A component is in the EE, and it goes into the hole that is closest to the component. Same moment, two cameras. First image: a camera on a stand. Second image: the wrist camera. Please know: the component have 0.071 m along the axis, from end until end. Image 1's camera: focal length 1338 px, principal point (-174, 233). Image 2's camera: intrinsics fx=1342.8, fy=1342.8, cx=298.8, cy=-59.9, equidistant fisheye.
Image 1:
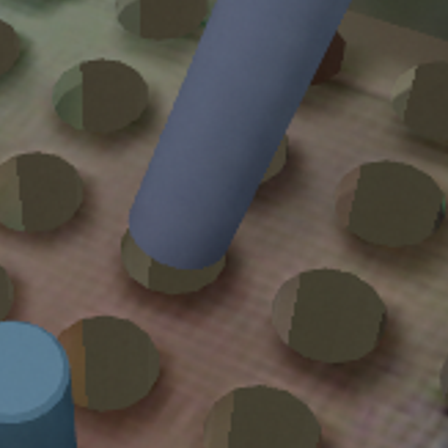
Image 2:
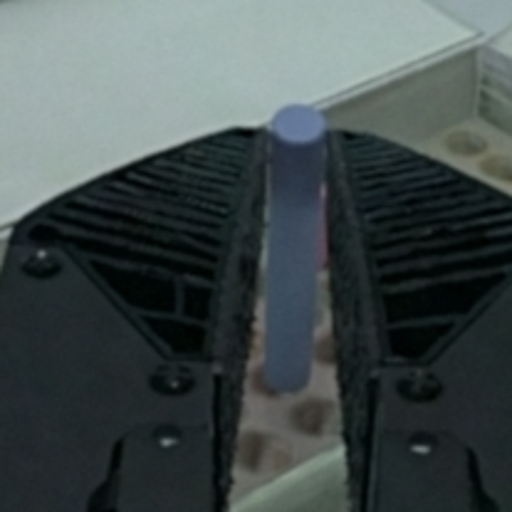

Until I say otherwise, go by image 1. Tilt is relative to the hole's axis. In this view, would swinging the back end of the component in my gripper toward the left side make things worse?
No
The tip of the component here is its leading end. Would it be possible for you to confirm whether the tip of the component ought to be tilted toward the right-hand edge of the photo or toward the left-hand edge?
It ought to be tilted toward the right-hand edge.
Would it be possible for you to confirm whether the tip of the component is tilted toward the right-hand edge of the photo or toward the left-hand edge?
It is tilted toward the left-hand edge.
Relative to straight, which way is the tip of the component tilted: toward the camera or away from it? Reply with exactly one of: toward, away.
toward
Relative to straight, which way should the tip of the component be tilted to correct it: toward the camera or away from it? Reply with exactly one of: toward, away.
away
